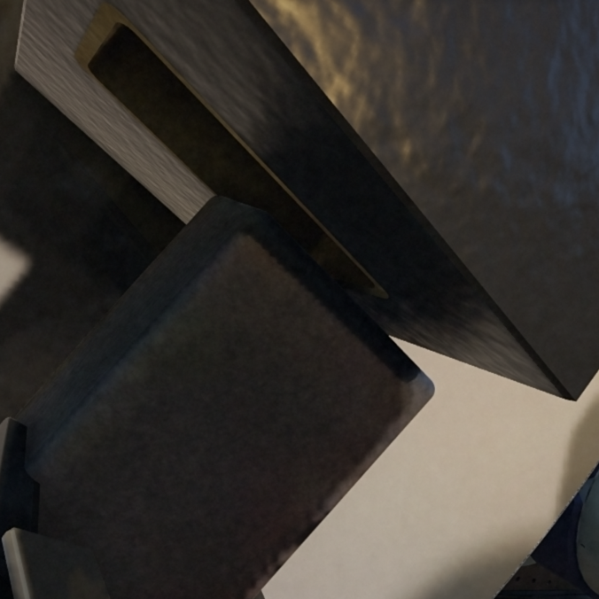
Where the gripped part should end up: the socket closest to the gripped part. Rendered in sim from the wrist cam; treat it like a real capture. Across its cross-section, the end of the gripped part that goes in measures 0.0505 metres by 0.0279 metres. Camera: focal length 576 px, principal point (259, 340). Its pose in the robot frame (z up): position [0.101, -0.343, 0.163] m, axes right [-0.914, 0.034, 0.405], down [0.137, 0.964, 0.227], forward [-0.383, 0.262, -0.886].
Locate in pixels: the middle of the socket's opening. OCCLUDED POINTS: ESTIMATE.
(230, 176)

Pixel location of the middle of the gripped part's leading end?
(329, 288)

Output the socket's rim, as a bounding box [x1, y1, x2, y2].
[84, 16, 380, 290]

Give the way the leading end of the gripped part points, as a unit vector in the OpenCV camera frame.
[0.66, -0.75, -0.02]

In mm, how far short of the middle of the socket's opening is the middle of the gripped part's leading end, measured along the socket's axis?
2 mm

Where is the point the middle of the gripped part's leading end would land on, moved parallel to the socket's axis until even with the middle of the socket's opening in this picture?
(336, 279)

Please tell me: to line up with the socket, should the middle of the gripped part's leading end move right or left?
left

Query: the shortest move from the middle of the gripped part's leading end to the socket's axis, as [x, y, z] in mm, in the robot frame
[19.5, -19.0, -2.0]

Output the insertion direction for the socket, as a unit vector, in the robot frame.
[-0.70, -0.72, 0.00]

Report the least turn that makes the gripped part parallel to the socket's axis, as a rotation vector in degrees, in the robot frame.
[5, -5, 1]

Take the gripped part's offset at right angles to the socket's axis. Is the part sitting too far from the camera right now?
Yes

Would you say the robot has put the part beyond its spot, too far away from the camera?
Yes

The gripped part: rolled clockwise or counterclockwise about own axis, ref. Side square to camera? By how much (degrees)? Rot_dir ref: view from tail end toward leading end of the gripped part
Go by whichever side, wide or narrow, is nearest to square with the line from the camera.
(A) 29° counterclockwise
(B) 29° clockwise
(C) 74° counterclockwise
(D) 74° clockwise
B

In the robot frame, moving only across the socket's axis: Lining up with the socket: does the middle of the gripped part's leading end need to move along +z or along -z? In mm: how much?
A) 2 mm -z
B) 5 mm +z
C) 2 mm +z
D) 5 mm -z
A

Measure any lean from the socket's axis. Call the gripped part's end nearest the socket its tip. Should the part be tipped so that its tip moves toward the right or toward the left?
Its tip should move toward the left.

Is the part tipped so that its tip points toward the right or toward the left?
Its tip points toward the right.

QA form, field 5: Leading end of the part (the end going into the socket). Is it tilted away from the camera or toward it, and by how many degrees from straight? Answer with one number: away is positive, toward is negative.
-6°
